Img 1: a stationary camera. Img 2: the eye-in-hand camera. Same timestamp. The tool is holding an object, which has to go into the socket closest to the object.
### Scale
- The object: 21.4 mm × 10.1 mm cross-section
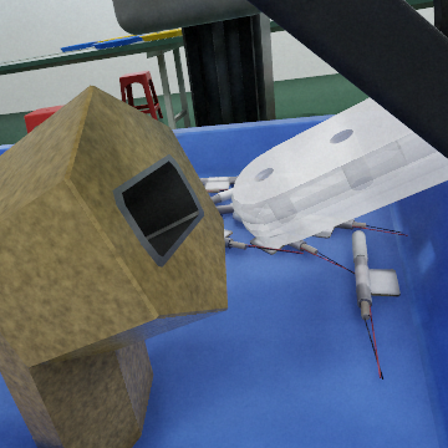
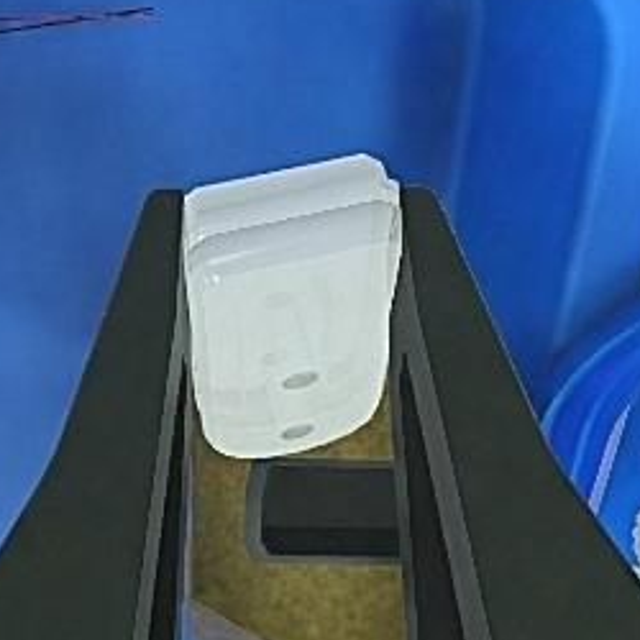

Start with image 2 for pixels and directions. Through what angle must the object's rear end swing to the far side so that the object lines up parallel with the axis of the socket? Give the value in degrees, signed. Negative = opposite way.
0

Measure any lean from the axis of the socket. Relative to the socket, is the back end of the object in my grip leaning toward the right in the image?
No

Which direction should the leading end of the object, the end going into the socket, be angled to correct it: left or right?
left

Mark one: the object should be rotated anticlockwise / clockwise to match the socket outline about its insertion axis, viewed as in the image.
clockwise

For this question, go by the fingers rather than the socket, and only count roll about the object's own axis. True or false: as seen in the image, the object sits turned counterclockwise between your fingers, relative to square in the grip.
True

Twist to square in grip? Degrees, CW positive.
+13°

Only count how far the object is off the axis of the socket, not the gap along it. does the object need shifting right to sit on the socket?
yes

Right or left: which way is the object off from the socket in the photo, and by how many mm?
Left, 11.4 mm

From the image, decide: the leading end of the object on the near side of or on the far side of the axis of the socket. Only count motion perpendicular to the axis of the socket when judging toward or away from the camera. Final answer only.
Far side
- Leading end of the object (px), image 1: [240, 212]
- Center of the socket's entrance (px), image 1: [165, 204]
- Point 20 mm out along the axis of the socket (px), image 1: [264, 152]
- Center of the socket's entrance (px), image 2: [354, 511]
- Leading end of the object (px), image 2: [285, 419]
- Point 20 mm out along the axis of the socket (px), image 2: [375, 458]
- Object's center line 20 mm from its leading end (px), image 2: [287, 348]
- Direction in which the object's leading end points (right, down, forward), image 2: [-0.01, 0.67, 0.74]
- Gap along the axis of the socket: 8.3 mm
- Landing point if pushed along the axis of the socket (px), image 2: [281, 442]
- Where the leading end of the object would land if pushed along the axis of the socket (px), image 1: [205, 229]
